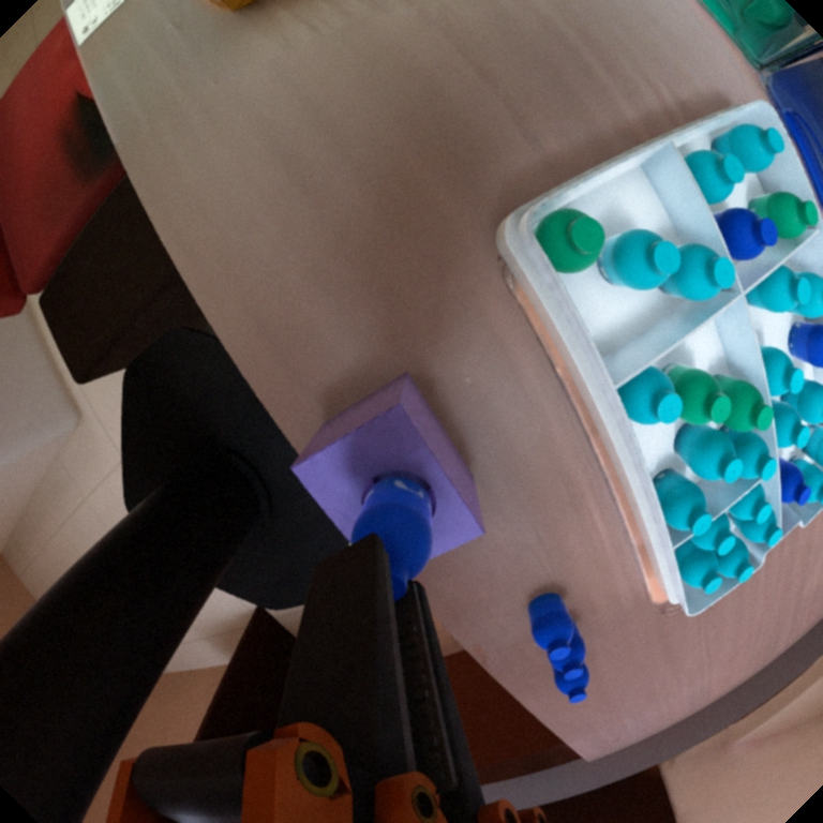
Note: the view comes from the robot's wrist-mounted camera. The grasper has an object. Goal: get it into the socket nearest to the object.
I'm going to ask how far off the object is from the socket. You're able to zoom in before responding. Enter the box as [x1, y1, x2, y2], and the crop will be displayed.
[320, 440, 460, 580]
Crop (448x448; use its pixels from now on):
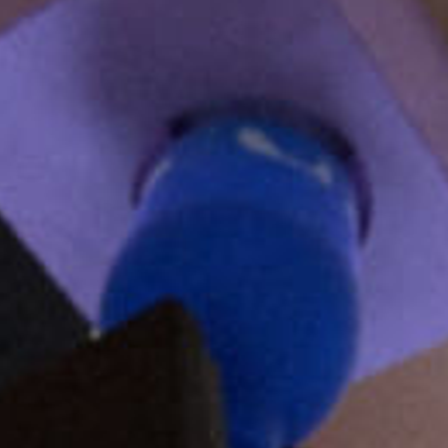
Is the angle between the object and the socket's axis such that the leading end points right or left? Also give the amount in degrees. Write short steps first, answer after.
Leading end at [251, 206]
20 mm back along its center line: [230, 320]
If it were straight, that would be at [236, 313]
The difference has a component of 5.2 px left
At about 10.25 px/mm, that's 5.2 / 10.25 = 0.5 mm
Its back end leans asin(0.5 / 20) = 1° that way, so its leading end points right
Answer: Right, 1 deg
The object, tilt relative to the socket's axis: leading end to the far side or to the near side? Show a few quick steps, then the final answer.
Leading end at [251, 206]
20 mm back along its center line: [230, 320]
If it were straight, that would be at [236, 313]
The difference has a component of 7.9 px to the far side
At about 7.97 px/mm, that's 7.9 / 7.97 = 1.0 mm
Its back end leans asin(1.0 / 20) = 3° that way, so its leading end points to the near side
Answer: Near side
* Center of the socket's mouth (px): [251, 203]
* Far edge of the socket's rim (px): [238, 299]
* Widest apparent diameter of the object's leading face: 211 px
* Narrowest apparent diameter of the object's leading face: 171 px
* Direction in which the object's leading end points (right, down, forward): [0.07, -0.35, 0.93]
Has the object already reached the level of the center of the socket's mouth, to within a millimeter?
Yes
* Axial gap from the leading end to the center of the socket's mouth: 0.9 mm
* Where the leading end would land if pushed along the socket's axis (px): [252, 202]
